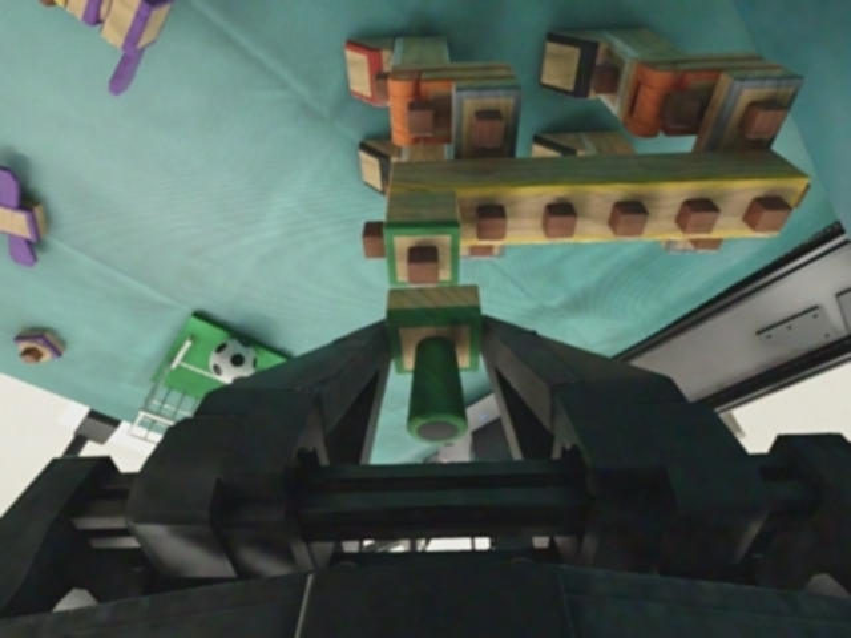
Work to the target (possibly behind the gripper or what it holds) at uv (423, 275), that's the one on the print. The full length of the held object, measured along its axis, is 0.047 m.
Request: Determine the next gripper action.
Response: Swing the held object's rear end 5° nearer to the camera, pivoting on its leading end. Move the held object 4.3 mm to the left. Then slide it straight on.
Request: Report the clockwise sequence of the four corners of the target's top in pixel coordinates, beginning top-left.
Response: [406, 263], [438, 262], [438, 286], [408, 287]
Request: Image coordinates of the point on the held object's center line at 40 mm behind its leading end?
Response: [437, 410]
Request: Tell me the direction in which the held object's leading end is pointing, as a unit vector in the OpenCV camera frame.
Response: [0.00, -0.75, 0.66]
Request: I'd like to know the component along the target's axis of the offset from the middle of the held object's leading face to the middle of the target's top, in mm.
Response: 24.3 mm
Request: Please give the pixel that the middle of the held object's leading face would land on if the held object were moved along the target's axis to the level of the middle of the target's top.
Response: [433, 274]
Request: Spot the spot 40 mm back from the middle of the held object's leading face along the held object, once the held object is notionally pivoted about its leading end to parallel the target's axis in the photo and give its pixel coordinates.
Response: [437, 403]
